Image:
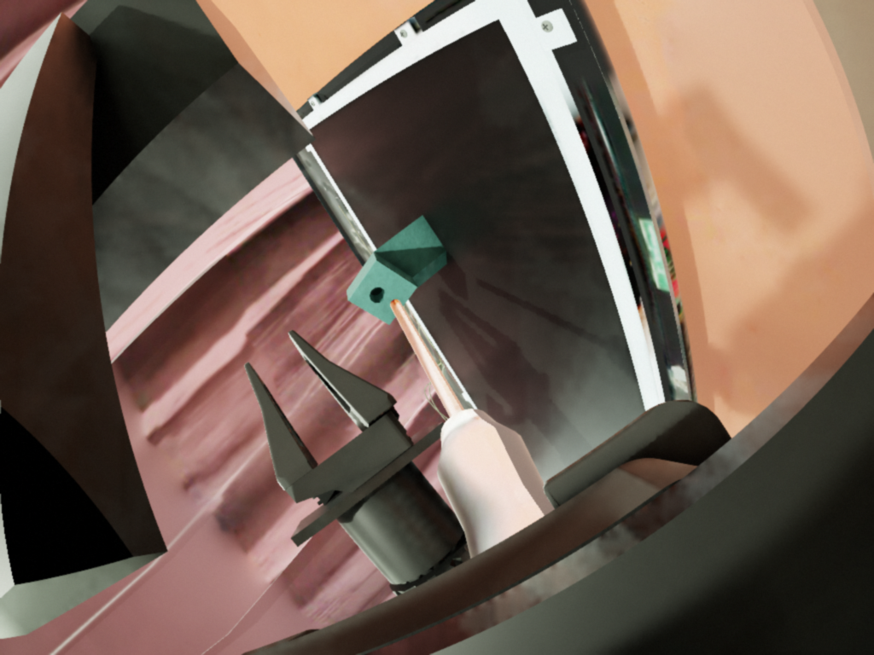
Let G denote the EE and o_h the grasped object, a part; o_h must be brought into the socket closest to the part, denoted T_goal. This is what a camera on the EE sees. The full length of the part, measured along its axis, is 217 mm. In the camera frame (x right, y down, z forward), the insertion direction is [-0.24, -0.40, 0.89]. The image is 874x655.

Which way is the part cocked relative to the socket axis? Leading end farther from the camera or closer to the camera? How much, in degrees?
6 degrees closer
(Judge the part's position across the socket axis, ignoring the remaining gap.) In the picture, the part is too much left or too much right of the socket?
Too much right
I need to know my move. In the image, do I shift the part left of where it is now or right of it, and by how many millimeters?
Left of it, 7.5 mm
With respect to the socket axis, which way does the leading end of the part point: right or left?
Left
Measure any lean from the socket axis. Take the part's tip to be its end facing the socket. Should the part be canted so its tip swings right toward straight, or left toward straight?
Right
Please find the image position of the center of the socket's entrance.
(377, 295)
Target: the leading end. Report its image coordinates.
(395, 304)
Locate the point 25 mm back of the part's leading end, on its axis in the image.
(405, 325)
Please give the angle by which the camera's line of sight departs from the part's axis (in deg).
28
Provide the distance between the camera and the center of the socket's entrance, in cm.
26.5 cm
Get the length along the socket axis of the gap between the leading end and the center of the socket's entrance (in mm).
21.7
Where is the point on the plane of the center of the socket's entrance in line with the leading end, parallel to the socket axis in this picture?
(389, 291)
